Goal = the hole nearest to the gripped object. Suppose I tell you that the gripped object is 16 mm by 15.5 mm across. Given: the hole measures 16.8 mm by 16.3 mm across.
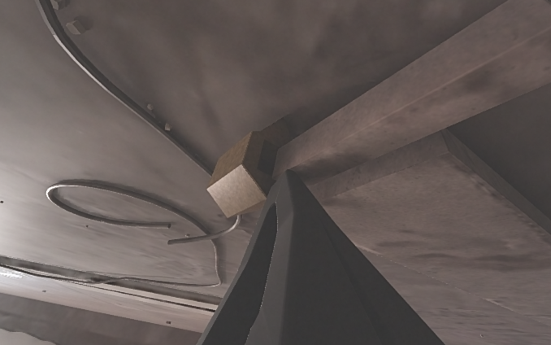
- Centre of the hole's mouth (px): (274, 160)
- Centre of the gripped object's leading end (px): (287, 169)
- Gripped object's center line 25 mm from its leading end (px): (322, 151)
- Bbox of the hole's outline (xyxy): [256, 139, 290, 183]
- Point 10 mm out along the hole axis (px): (287, 152)
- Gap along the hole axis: 1 mm
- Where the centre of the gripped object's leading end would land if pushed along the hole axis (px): (286, 170)
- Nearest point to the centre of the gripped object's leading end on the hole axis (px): (276, 159)
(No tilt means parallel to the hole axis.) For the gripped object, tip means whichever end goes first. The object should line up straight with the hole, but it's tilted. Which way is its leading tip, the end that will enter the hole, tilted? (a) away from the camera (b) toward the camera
a
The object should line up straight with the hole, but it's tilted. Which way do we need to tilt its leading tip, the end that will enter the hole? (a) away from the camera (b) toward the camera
b
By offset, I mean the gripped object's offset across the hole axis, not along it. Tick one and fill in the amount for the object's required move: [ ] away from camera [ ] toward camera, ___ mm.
Toward camera, 3 mm
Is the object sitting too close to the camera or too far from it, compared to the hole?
Too far
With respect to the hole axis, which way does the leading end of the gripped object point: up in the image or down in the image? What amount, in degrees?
1 deg up
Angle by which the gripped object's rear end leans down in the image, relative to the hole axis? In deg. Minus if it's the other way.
1
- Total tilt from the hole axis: 2 deg
